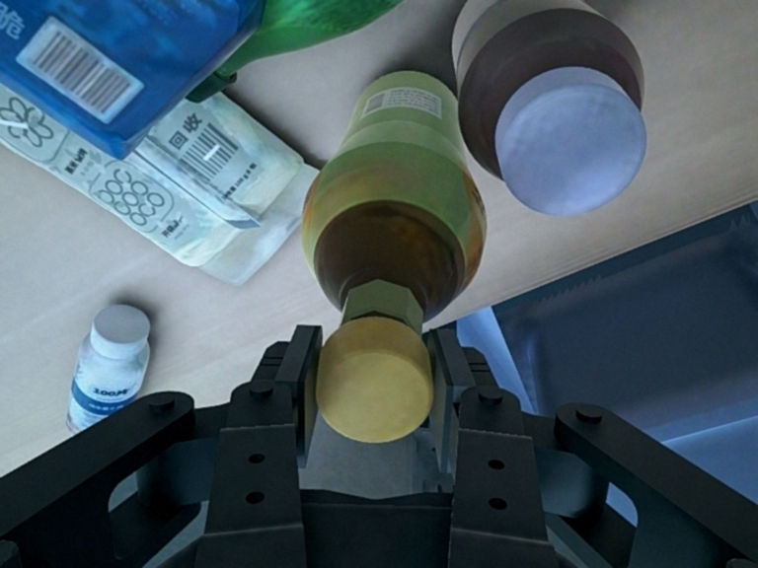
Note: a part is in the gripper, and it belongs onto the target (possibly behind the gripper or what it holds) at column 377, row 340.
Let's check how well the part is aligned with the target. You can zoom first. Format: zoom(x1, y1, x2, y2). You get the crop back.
zoom(280, 250, 470, 440)
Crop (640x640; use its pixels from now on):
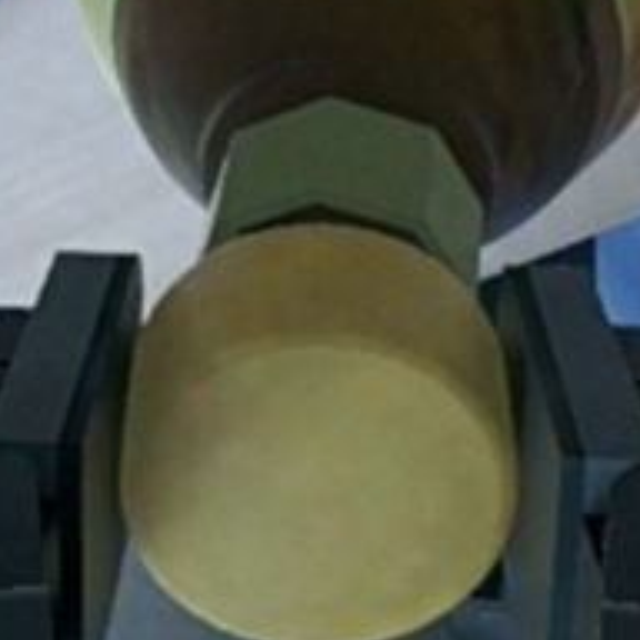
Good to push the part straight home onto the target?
No. Tilt the part's back end 5° to the left and 12° away from the viewer, pivoting on its leading end. Then push it straight on.
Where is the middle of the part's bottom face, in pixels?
(317, 381)
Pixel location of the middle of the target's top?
(329, 303)
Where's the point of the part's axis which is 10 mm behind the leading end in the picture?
(317, 453)
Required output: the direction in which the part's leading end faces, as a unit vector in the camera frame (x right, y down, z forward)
[-0.01, -0.43, 0.90]
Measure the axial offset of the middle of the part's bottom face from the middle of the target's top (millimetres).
10 mm
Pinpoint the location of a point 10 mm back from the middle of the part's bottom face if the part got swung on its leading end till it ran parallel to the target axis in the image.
(304, 471)
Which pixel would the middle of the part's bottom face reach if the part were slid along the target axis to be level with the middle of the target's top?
(329, 300)
